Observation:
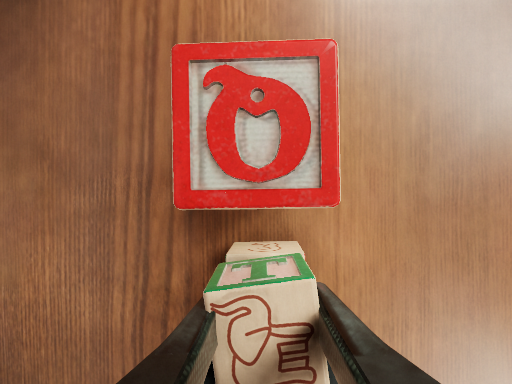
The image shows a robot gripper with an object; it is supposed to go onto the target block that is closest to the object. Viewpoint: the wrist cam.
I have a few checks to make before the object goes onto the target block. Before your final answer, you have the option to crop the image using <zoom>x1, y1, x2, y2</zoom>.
<zoom>160, 214, 330, 384</zoom>
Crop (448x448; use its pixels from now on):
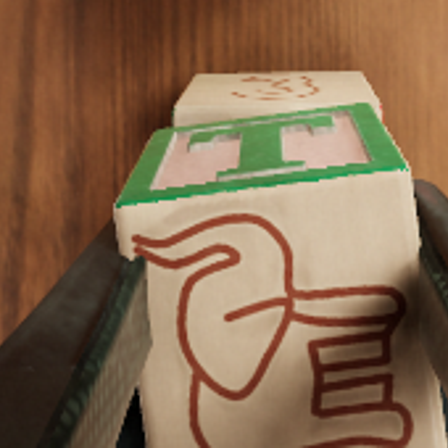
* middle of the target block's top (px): (279, 210)
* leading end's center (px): (276, 224)
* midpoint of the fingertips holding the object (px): (276, 231)
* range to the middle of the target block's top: 11.9 cm
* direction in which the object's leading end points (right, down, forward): [0.01, -0.02, 1.00]
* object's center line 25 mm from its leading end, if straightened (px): (274, 310)
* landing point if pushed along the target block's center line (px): (276, 209)
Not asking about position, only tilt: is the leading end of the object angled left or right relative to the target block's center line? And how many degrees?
left, 1 degree
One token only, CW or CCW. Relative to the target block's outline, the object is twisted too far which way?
CCW
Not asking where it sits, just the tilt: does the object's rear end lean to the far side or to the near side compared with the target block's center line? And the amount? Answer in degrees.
far side, 1 degree
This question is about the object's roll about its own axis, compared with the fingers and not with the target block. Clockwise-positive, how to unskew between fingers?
+5°
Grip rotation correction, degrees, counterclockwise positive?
-5°
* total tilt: 2 degrees
